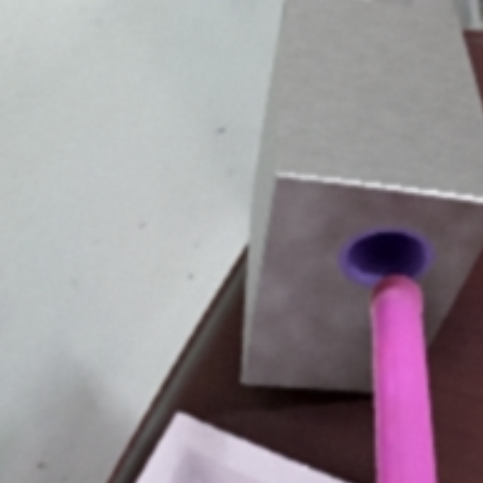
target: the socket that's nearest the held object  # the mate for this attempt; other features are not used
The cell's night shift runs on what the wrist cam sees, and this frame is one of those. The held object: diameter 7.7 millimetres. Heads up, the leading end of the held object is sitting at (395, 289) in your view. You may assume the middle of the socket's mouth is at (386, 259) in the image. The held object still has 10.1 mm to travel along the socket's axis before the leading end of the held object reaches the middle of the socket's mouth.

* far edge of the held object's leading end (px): (396, 306)
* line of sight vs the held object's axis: 45°
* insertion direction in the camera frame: [-0.06, -0.84, 0.53]
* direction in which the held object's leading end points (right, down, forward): [-0.03, -0.77, 0.64]
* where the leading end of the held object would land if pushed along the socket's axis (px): (390, 238)
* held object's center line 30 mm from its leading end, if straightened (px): (412, 475)

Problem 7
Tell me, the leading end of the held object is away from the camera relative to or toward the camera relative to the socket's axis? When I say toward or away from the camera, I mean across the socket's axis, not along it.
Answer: toward

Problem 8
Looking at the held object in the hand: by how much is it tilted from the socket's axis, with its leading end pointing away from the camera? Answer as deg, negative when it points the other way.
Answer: 8

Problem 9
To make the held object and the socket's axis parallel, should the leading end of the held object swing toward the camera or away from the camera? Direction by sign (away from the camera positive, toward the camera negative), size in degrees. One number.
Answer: -8
